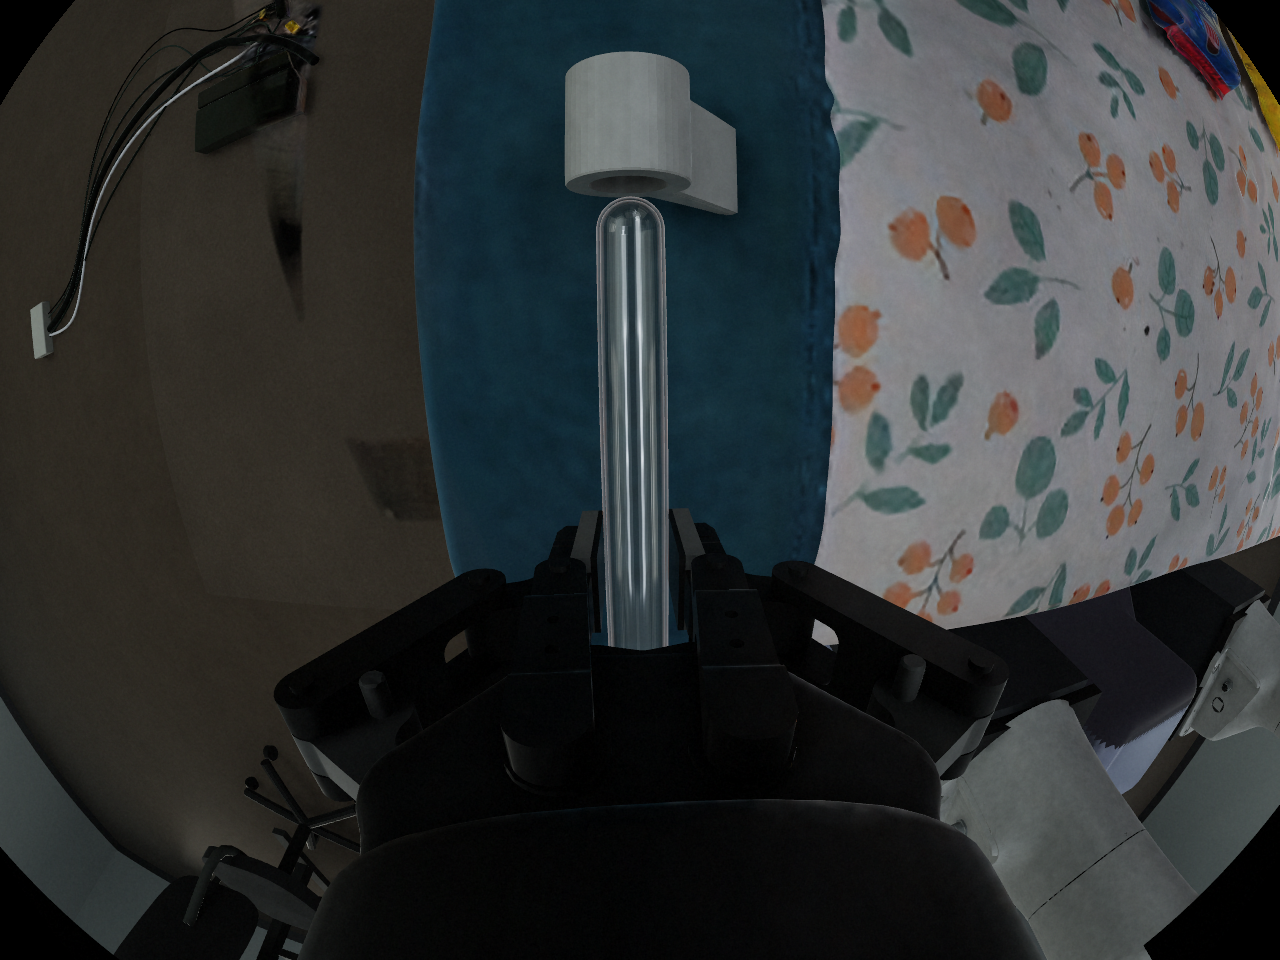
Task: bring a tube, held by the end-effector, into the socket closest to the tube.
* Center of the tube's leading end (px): (629, 198)
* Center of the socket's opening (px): (628, 185)
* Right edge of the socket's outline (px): (668, 185)
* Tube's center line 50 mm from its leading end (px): (632, 365)
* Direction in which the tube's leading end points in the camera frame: [-0.02, -0.98, -0.21]
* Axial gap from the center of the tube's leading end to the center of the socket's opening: 6.1 mm
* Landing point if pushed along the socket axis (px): (629, 179)
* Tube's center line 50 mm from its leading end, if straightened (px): (632, 364)

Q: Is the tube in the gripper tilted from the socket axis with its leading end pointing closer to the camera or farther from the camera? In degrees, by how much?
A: Farther, 7 degrees

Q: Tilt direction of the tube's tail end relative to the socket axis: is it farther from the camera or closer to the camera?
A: Closer

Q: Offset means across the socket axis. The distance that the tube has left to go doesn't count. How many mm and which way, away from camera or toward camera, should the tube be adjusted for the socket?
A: 8.0 mm away from the camera.

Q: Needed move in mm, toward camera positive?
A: -8.0 mm
